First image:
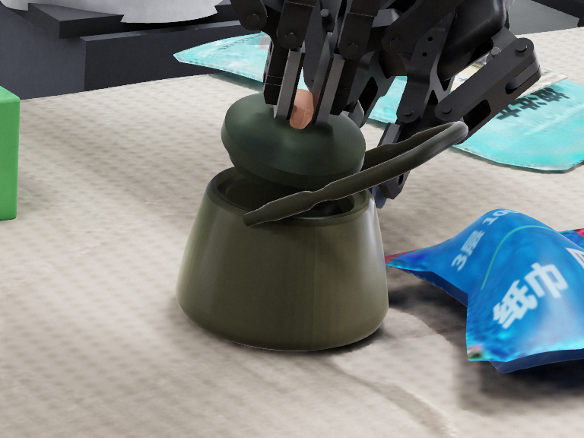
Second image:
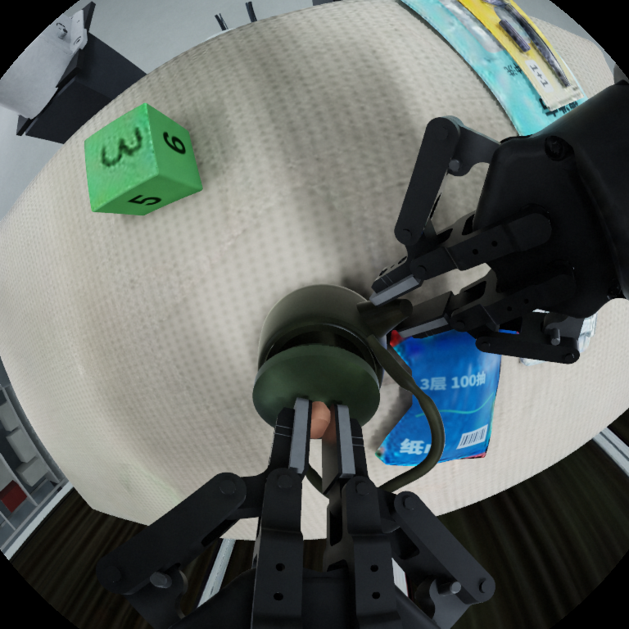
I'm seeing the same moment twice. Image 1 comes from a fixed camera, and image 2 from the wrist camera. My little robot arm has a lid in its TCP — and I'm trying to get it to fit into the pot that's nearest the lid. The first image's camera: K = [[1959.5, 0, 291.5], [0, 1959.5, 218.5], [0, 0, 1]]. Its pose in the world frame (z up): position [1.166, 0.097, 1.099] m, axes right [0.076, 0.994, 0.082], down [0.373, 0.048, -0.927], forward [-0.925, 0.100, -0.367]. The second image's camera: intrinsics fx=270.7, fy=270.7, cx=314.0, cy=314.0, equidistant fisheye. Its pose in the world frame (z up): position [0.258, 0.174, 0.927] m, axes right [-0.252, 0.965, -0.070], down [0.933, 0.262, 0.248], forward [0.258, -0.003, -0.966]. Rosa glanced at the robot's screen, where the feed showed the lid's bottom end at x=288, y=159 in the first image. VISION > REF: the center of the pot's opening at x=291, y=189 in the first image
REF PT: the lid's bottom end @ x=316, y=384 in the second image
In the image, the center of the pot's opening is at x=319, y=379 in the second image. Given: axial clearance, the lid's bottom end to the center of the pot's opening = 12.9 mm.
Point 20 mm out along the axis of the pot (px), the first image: x=294, y=147
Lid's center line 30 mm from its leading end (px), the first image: x=302, y=105
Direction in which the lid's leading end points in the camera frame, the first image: [-0.21, 0.79, 0.57]
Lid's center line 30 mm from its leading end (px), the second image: x=315, y=428
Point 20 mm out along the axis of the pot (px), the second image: x=317, y=397
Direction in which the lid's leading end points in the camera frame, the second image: [0.02, -0.50, 0.86]
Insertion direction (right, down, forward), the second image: [0.07, -0.25, 0.97]
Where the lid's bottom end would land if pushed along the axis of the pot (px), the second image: x=317, y=373
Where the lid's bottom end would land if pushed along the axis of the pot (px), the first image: x=286, y=185
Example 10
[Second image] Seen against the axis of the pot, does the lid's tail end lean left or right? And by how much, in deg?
Right, 4°
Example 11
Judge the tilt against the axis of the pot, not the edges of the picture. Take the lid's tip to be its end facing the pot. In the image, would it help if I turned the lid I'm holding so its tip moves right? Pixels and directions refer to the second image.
Yes
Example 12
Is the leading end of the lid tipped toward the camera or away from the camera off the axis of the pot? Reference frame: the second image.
Toward
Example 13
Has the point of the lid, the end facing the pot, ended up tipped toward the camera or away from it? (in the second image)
Toward the camera
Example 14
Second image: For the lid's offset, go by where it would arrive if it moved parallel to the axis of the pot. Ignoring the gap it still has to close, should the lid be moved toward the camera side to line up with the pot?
No
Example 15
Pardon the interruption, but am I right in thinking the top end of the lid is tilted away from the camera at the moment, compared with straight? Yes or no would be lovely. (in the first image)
No
